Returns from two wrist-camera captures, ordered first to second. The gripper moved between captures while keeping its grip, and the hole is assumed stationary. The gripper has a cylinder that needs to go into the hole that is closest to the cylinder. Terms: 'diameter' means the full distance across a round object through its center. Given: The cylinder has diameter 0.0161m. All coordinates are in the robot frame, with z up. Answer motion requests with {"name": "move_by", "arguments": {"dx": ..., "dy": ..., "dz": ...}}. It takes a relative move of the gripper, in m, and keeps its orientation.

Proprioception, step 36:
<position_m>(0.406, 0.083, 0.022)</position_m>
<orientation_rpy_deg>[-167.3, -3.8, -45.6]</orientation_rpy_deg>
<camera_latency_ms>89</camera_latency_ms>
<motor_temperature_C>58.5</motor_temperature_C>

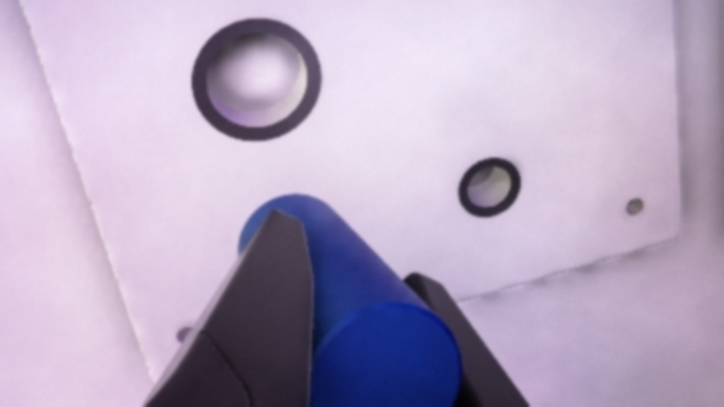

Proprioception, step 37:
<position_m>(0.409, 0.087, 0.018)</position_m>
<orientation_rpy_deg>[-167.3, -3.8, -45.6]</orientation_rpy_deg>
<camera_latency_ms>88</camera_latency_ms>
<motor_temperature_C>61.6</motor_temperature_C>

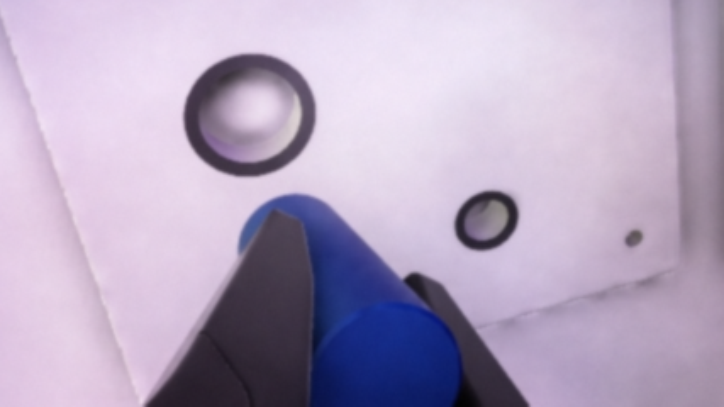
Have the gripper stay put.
{"name": "move_by", "arguments": {"dx": 0.000, "dy": 0.000, "dz": 0.000}}
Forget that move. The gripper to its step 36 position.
{"name": "move_by", "arguments": {"dx": -0.003, "dy": -0.004, "dz": 0.004}}
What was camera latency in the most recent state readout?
88 ms
